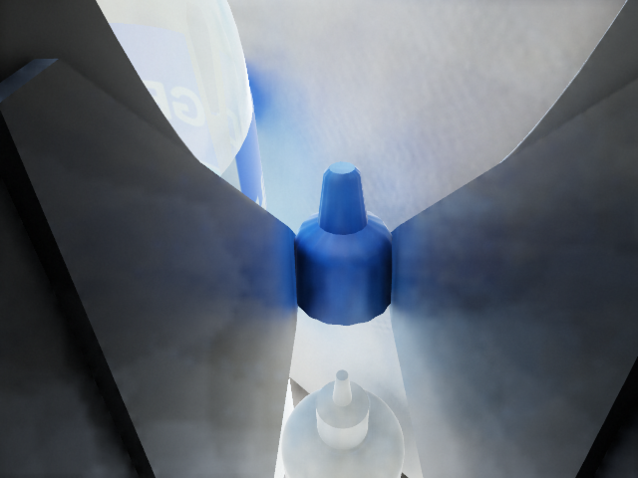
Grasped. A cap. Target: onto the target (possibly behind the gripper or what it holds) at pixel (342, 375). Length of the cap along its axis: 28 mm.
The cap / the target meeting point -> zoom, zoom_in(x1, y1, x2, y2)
zoom_in(220, 148, 550, 478)
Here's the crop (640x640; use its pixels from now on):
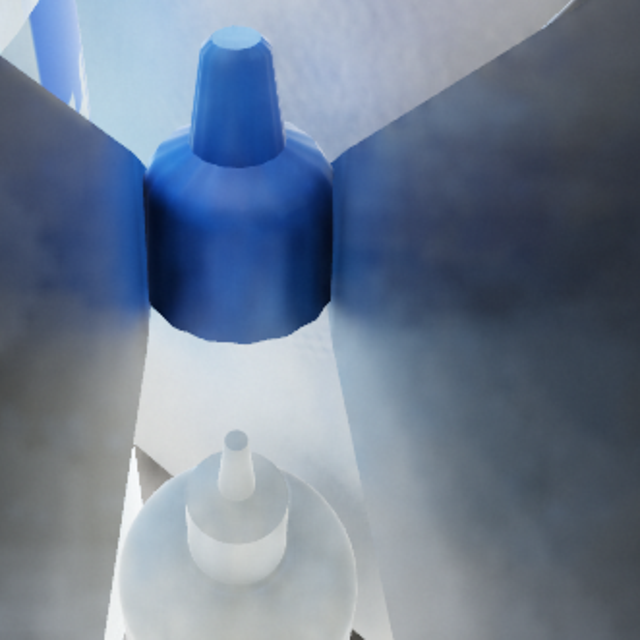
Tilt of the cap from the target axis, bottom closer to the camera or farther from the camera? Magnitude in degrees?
Closer, 9.2°
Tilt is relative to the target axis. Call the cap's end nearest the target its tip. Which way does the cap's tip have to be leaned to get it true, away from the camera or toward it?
Away
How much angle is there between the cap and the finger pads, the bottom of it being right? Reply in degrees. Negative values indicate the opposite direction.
0.5
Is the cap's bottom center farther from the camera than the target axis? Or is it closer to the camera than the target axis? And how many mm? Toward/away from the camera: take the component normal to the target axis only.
Farther, 0.2 mm
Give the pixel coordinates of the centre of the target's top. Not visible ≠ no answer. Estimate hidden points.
[236, 440]
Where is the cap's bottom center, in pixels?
[239, 276]
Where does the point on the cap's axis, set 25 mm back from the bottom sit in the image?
[236, 66]
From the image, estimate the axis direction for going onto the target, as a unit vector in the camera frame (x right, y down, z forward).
[0.03, 0.71, 0.70]
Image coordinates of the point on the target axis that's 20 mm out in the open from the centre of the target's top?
[235, 345]
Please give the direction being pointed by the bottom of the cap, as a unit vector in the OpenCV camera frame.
[0.04, 0.81, 0.58]
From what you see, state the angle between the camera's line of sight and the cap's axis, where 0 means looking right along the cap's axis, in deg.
49.0°
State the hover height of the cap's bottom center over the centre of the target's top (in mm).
31.9 mm
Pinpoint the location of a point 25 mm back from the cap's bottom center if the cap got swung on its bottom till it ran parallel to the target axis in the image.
[239, 92]
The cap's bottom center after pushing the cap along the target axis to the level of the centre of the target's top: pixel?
[239, 438]
